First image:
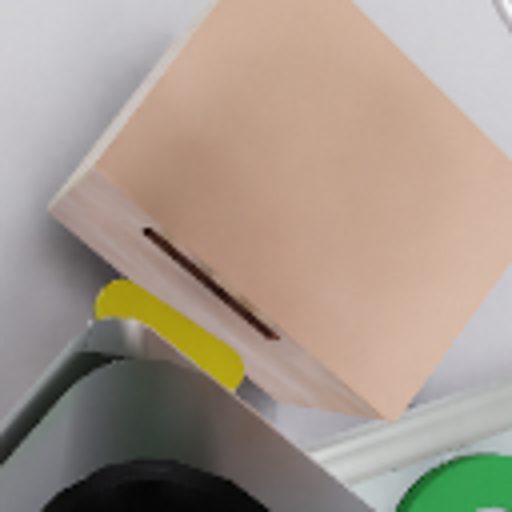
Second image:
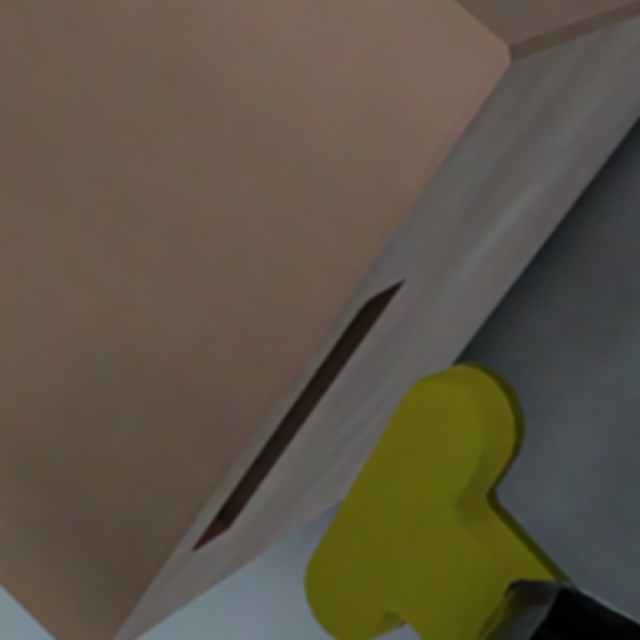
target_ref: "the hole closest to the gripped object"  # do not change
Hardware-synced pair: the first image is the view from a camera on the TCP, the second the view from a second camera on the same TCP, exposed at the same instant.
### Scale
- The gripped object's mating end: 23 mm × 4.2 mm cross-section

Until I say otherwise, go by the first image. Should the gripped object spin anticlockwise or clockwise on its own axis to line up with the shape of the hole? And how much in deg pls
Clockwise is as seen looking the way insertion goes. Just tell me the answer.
7 degrees clockwise
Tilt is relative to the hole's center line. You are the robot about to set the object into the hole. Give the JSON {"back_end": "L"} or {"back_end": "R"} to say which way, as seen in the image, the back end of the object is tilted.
{"back_end": "R"}
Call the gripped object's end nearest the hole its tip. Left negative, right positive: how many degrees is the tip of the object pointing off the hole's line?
-4°
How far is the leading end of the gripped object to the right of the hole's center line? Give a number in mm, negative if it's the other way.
-0.3
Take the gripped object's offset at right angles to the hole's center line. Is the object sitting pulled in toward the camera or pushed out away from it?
Pushed out away from the camera, 2.0 mm.
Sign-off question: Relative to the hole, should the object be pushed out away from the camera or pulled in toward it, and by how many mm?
In toward the camera, 2.0 mm
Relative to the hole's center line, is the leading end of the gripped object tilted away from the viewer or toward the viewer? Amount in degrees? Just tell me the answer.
11 degrees away
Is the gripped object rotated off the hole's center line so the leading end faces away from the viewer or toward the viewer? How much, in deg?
11 degrees away
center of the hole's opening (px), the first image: (211, 285)
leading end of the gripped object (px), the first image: (184, 318)
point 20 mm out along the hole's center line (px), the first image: (124, 402)
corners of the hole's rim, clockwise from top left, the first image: (139, 231), (149, 226), (283, 339), (267, 339)
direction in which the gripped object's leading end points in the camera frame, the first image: [0.52, -0.82, 0.23]
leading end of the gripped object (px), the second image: (369, 467)
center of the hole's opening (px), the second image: (292, 423)
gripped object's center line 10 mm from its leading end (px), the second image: (469, 580)
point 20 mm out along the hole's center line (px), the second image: (521, 637)
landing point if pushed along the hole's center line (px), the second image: (309, 411)
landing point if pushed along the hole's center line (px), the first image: (207, 287)
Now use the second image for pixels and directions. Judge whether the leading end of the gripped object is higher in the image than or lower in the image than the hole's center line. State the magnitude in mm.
1.3 mm higher
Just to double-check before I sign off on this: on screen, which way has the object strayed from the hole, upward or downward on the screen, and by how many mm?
Upward, 1.3 mm
